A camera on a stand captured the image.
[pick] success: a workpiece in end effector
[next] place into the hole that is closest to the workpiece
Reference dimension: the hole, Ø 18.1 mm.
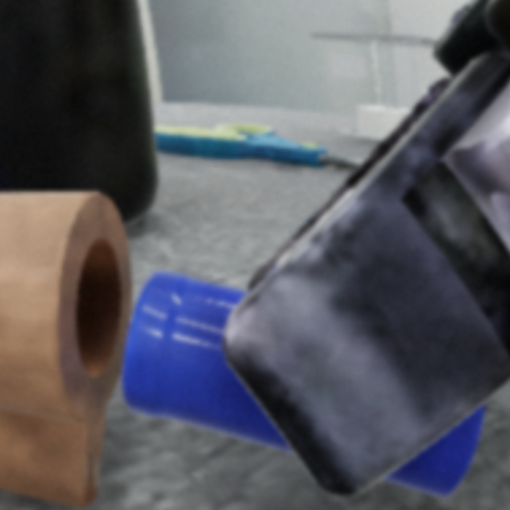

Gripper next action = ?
Swing the workpiece's tail end 7° toward the top of the picture, pivoting on its leading end. Move the workpiece 3.5 mm toward the top of the picture and 4.4 mm further from the camera. Then push it straight in.
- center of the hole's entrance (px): (100,307)
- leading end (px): (142,339)
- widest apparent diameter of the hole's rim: 138 px
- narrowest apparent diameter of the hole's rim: 44 px
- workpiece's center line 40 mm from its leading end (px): (459,428)
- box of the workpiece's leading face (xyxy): [118, 268, 161, 409]
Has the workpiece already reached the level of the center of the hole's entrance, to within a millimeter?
no
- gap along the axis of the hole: 7.1 mm
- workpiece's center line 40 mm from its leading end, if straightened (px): (469,386)
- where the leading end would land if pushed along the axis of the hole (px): (87,334)
